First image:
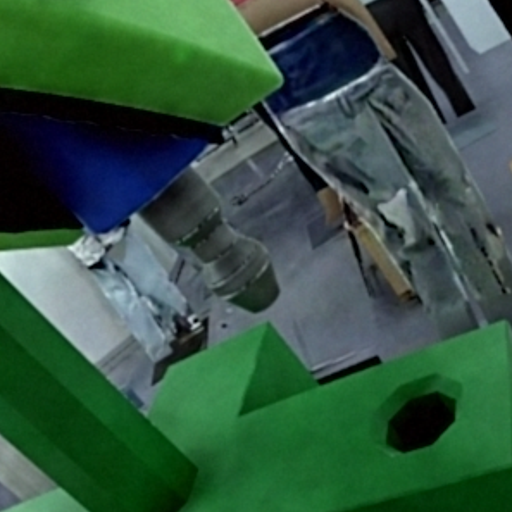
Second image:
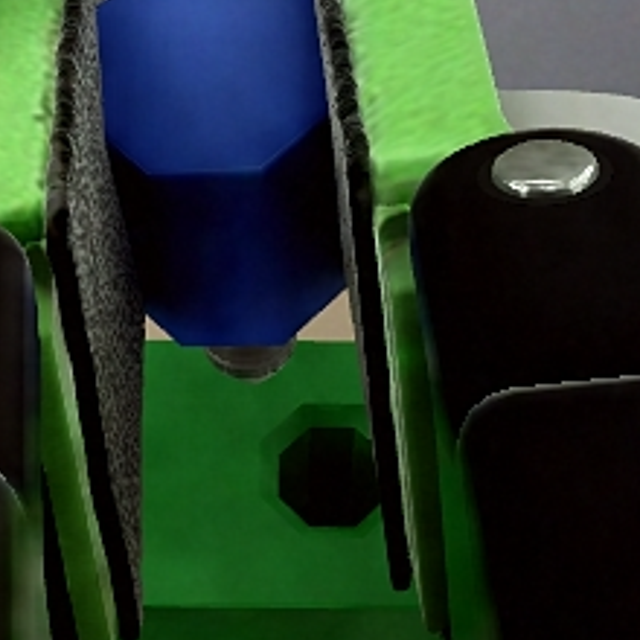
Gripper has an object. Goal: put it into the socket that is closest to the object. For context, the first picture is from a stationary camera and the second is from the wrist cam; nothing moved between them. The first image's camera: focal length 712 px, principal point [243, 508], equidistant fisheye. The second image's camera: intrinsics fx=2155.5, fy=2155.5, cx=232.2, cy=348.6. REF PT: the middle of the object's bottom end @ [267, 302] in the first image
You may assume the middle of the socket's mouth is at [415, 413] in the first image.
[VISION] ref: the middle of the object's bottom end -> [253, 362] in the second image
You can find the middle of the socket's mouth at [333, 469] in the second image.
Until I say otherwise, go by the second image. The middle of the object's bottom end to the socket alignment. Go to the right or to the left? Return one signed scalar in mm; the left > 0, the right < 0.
-6.3
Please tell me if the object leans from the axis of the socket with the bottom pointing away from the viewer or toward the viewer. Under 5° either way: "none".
none
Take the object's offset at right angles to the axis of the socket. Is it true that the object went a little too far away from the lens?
No
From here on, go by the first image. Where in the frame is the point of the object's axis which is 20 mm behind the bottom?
[136, 159]
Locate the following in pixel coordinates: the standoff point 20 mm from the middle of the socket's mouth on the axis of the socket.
[322, 281]
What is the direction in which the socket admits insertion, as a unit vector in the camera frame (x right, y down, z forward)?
[0.59, 0.59, 0.55]
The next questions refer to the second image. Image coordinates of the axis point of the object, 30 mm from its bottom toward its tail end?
[219, 136]
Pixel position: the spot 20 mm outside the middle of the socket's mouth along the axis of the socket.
[338, 359]
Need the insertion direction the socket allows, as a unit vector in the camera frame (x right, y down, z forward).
[0.02, 0.46, 0.89]
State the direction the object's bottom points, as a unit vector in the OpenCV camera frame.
[0.08, 0.47, 0.88]
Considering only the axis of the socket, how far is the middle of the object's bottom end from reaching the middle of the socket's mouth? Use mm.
20.8 mm
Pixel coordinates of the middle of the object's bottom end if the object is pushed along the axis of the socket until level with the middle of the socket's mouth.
[256, 476]
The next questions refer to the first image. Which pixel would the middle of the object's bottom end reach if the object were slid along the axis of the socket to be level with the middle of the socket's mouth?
[367, 432]
